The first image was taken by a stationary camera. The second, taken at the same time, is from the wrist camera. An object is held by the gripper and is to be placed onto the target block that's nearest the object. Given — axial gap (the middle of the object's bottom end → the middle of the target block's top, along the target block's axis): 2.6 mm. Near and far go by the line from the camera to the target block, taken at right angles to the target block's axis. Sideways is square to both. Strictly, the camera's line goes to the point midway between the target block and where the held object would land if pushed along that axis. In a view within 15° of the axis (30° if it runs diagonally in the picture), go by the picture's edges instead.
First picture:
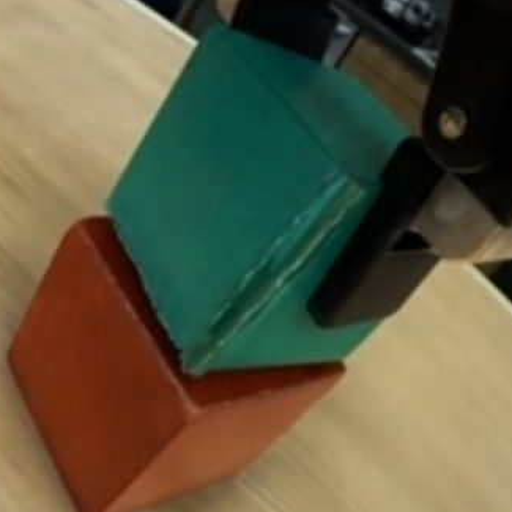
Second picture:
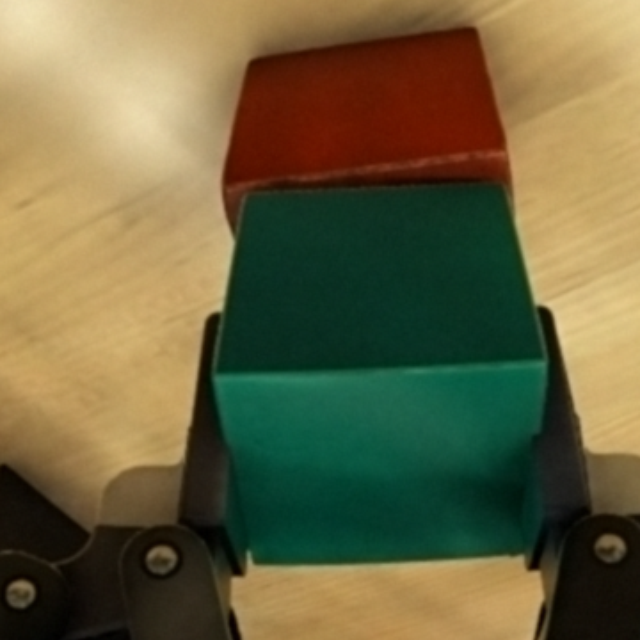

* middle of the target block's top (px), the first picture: (219, 294)
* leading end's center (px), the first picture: (225, 284)
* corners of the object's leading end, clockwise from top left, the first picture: (97, 202), (251, 220), (345, 364), (185, 378)
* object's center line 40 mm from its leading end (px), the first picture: (336, 135)
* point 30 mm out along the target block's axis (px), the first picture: (296, 187)
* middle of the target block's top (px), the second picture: (383, 282)
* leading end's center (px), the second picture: (380, 291)
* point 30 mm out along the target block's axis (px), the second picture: (385, 403)
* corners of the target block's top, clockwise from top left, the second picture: (214, 188), (511, 149), (528, 360), (277, 390)
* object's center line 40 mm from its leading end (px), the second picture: (385, 459)
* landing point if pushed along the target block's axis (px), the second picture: (380, 281)
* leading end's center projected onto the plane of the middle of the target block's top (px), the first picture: (219, 292)
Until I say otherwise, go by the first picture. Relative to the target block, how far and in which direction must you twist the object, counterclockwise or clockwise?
Twist it 6° counterclockwise.
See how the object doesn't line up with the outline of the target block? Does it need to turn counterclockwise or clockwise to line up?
counterclockwise
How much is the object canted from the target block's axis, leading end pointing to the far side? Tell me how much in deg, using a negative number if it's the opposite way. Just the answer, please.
-1
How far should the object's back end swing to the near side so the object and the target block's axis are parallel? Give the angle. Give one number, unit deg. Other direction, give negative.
1
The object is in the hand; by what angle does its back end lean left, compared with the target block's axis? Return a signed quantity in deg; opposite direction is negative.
-1
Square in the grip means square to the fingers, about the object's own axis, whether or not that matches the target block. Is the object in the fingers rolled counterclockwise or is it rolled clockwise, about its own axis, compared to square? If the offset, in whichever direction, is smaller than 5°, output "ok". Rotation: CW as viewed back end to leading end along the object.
ok
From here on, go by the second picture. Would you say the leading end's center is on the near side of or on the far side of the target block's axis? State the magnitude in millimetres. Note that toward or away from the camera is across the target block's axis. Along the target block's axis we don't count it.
near side, 0.2 mm
